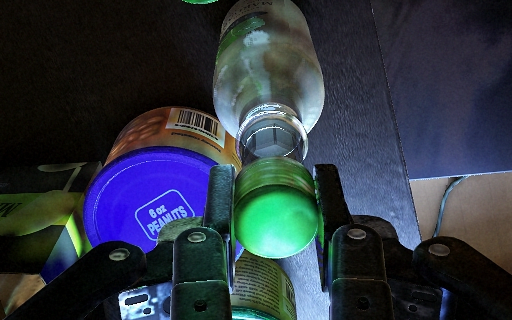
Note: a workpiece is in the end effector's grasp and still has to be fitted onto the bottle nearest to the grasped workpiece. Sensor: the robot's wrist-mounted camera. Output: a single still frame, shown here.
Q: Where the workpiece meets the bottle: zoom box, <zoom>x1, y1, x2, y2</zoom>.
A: <zoom>220, 120, 360, 260</zoom>
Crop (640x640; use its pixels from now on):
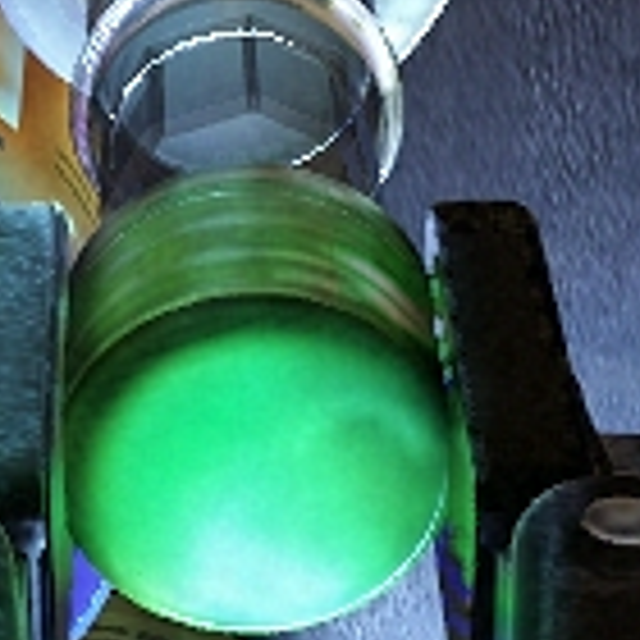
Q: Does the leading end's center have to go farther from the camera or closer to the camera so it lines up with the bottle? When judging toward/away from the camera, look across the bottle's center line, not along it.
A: closer
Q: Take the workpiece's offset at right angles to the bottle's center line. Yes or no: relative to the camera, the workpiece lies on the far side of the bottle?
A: Yes
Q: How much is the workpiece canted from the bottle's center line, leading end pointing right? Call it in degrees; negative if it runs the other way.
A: +0.6
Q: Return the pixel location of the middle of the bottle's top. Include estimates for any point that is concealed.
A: [244, 224]
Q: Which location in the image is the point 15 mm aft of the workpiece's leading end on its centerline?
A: [252, 449]
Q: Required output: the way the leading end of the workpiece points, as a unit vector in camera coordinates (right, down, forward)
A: [0.00, -0.46, 0.89]
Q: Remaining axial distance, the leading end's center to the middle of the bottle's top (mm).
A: 11.1 mm
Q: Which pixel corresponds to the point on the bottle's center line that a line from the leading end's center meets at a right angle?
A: [249, 302]
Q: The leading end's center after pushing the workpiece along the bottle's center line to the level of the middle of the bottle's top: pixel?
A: [242, 250]
